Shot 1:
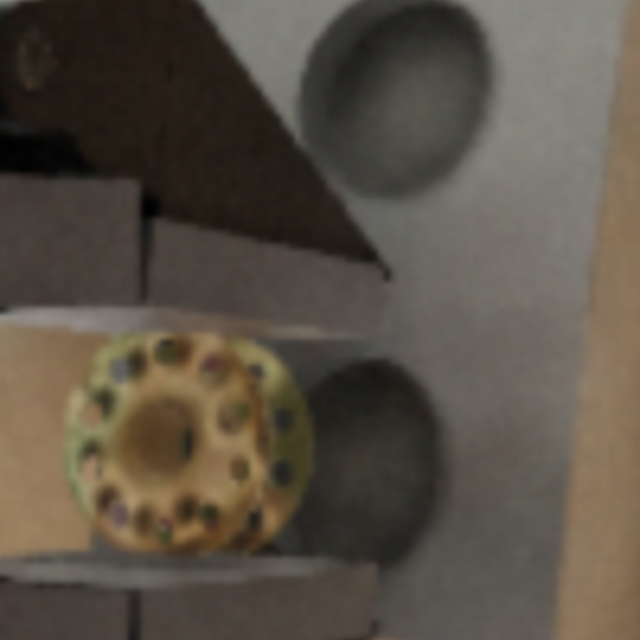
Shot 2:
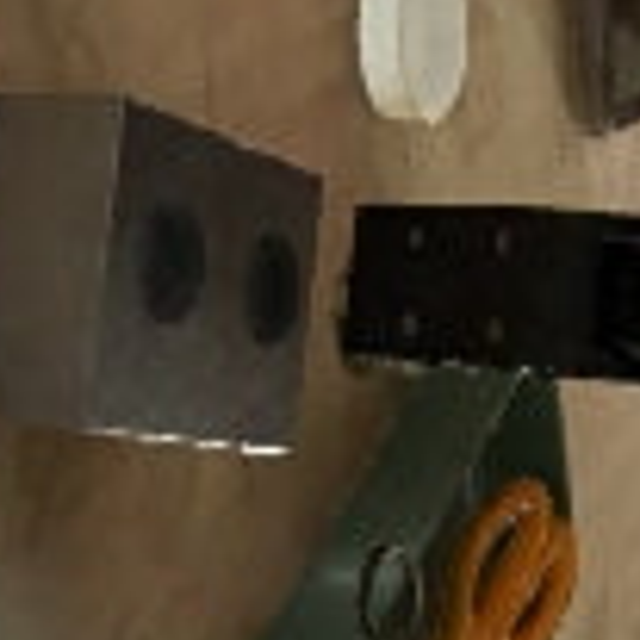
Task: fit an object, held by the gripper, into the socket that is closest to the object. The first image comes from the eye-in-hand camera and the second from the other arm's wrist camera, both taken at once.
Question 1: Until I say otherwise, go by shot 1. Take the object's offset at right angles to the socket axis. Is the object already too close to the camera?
No

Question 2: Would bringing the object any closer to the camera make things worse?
No

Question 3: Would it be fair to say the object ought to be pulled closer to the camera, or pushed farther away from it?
pulled

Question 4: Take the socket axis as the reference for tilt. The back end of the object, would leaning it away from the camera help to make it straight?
Yes

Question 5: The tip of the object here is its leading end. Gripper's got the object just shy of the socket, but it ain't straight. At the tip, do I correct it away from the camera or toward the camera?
Toward
